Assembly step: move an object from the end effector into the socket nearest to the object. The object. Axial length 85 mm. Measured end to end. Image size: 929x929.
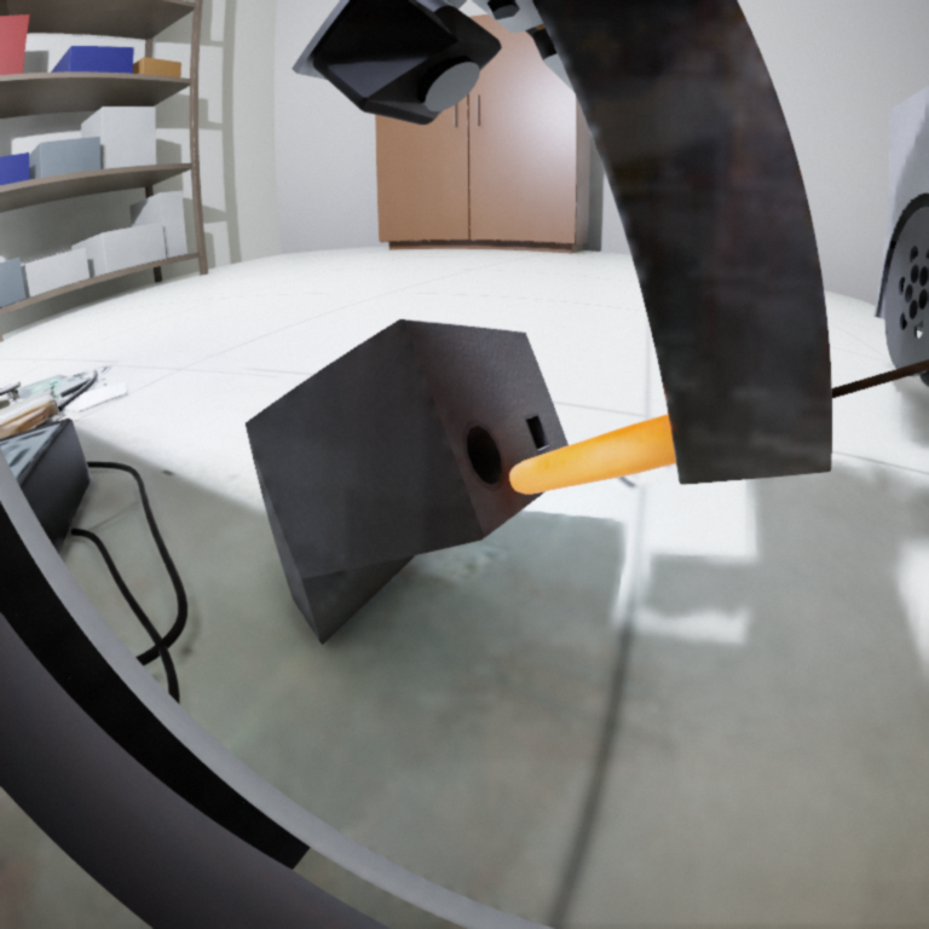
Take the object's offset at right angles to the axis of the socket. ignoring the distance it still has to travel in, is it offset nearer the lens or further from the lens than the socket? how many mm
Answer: further from the lens, 6.6 mm
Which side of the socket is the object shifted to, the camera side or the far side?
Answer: The far side, 6.6 mm.
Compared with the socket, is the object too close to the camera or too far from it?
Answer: Too far
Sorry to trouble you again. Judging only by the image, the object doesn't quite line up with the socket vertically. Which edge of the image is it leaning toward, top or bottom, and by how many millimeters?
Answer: Bottom, 6.8 mm
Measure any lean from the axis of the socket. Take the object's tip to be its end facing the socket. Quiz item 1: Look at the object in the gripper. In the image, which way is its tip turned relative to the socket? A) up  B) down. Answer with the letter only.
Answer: A
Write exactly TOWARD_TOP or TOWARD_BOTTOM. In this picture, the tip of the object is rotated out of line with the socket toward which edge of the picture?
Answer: TOWARD_TOP
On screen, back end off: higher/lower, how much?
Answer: Lower, 2°
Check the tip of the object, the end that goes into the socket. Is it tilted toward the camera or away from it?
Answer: Away from it
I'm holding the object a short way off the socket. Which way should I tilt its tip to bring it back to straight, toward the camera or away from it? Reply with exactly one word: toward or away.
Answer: toward
